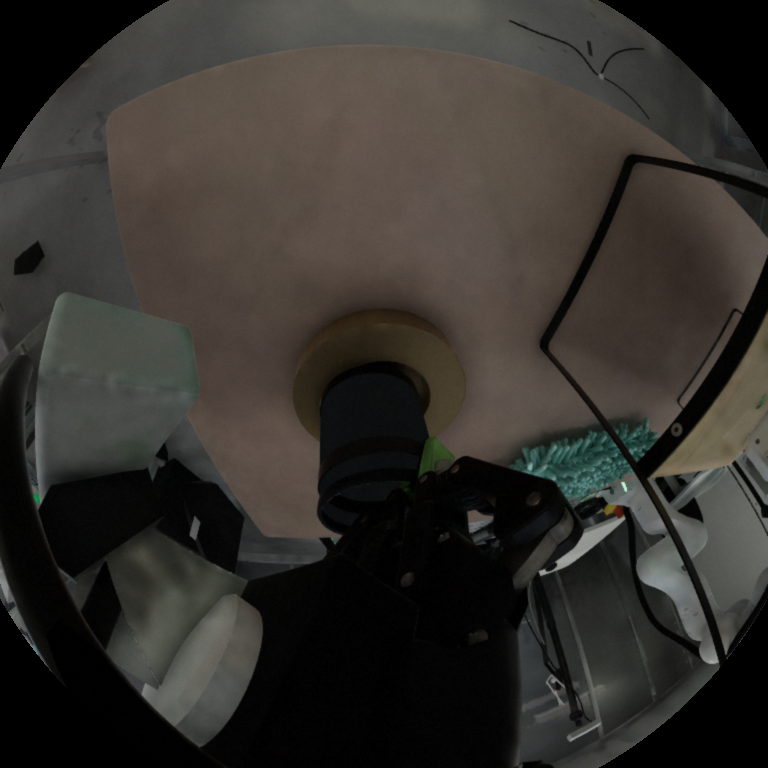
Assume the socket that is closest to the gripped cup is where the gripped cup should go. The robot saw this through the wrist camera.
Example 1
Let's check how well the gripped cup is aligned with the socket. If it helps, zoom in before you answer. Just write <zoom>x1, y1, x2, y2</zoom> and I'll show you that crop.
<zoom>270, 290, 540, 560</zoom>
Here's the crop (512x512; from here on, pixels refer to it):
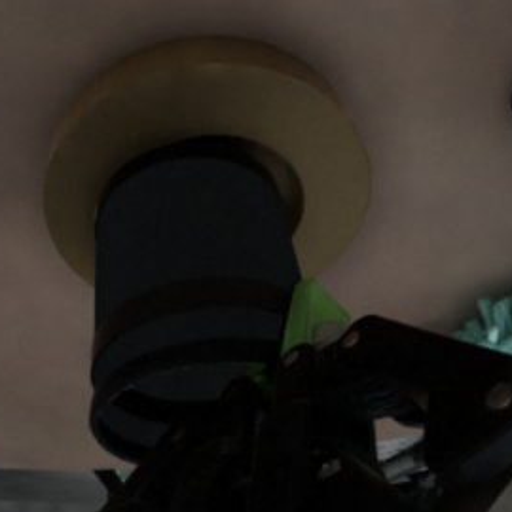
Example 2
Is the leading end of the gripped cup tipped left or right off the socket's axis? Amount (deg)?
1 degree left
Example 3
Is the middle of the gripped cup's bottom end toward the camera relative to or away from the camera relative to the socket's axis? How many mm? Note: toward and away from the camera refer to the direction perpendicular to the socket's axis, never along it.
3.7 mm toward
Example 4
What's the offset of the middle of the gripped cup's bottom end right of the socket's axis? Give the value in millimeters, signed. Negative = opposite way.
-9.3
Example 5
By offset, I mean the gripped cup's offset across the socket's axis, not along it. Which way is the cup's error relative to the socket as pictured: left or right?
Left
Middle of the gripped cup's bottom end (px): (189, 217)
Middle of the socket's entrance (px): (210, 214)
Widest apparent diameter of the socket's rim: 191 px
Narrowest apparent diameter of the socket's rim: 142 px
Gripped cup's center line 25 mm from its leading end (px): (194, 260)
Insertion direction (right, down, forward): [-0.10, -0.62, 0.78]
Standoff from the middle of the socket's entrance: 4.2 mm
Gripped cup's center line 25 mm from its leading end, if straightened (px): (193, 259)
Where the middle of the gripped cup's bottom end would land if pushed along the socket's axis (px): (188, 210)
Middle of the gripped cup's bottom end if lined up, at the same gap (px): (211, 220)
